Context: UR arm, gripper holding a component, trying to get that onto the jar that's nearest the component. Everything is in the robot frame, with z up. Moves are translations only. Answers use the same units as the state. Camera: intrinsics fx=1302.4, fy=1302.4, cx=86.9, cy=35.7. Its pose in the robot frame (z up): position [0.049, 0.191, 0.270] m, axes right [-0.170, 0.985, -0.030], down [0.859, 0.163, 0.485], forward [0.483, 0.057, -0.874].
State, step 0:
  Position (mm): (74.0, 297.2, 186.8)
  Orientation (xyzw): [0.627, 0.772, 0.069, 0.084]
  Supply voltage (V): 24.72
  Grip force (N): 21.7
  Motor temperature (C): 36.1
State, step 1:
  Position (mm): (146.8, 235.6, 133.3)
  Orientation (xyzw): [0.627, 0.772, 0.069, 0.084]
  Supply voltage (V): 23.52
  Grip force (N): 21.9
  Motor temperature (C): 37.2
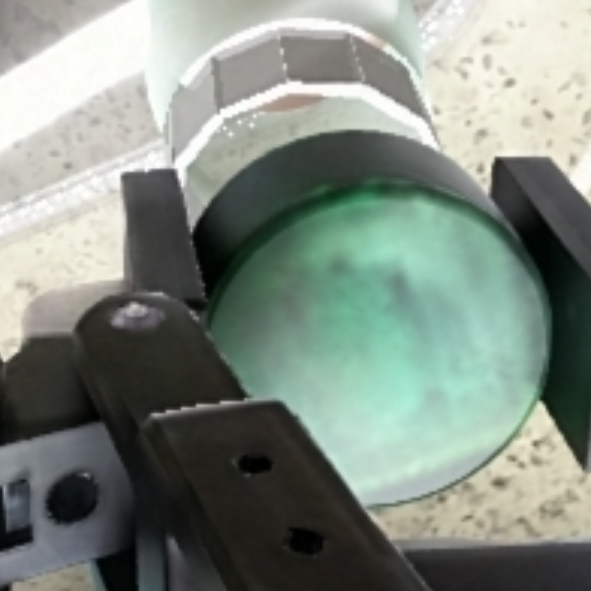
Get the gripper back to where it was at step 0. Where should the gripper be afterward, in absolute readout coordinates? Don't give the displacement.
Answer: (74.0, 297.2, 186.8)
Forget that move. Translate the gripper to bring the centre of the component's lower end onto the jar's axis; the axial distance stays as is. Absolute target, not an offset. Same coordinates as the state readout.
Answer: (141.0, 230.6, 133.3)
